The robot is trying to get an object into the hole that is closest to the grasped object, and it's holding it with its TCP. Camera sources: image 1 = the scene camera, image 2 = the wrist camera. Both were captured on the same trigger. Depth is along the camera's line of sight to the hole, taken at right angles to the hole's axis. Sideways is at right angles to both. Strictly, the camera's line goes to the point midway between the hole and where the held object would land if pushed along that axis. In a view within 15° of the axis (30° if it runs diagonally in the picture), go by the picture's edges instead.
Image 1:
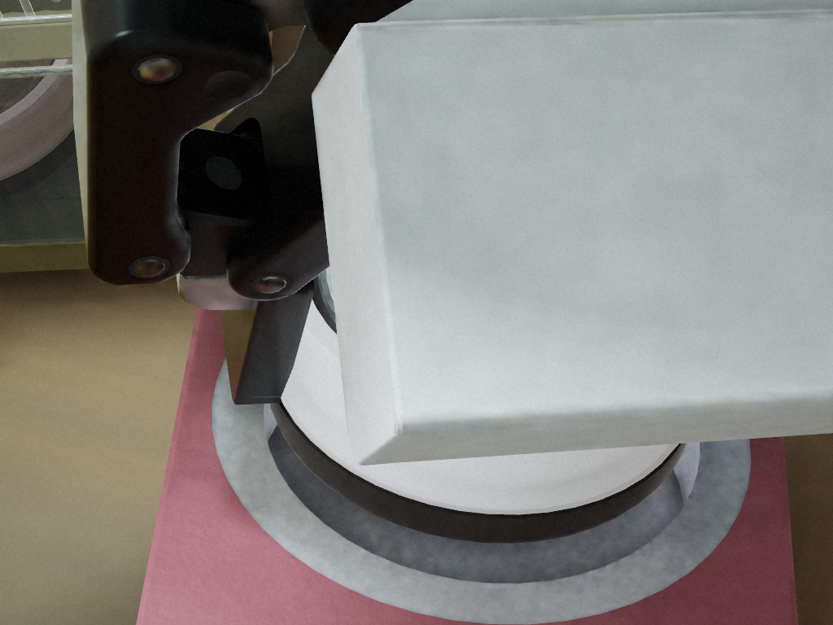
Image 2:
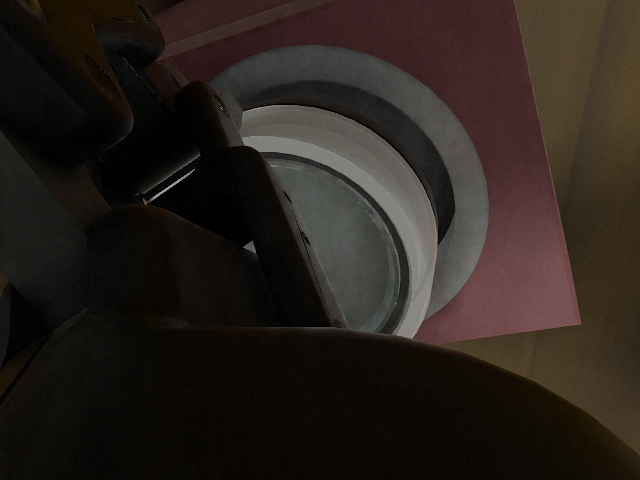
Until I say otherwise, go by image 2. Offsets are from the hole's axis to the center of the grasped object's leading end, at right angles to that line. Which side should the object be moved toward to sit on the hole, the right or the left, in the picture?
right
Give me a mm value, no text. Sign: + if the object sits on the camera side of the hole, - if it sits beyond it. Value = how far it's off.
-3.4
